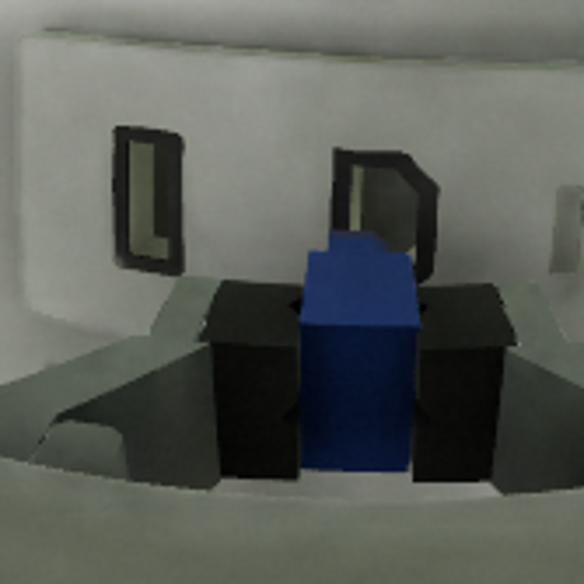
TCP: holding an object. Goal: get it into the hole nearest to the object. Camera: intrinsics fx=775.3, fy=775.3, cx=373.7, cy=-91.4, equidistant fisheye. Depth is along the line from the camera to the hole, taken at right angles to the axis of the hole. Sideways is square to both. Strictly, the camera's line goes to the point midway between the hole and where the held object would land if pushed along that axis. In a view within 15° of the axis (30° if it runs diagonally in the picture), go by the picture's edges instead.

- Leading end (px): [356, 283]
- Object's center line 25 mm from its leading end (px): [356, 398]
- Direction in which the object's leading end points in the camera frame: [-0.02, -0.05, 1.00]
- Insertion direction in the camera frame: [0.14, 0.10, 0.99]
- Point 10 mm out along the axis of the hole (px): [373, 249]
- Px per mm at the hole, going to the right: 6.8
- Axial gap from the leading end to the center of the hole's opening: 12.1 mm
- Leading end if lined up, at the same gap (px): [371, 254]
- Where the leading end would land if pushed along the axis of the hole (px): [369, 254]

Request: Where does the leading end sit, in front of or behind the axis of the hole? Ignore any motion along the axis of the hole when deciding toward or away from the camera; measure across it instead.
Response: Behind

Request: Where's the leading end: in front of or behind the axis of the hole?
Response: Behind

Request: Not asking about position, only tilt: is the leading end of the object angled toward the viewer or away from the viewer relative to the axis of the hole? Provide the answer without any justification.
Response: Toward

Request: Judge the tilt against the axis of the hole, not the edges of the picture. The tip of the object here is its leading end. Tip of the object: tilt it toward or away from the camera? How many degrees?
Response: Away, 5°

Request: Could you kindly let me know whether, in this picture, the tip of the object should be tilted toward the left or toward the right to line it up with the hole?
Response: The tip should be tilted toward the right.

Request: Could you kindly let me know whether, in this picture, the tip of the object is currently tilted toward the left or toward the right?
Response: The tip is tilted toward the left.
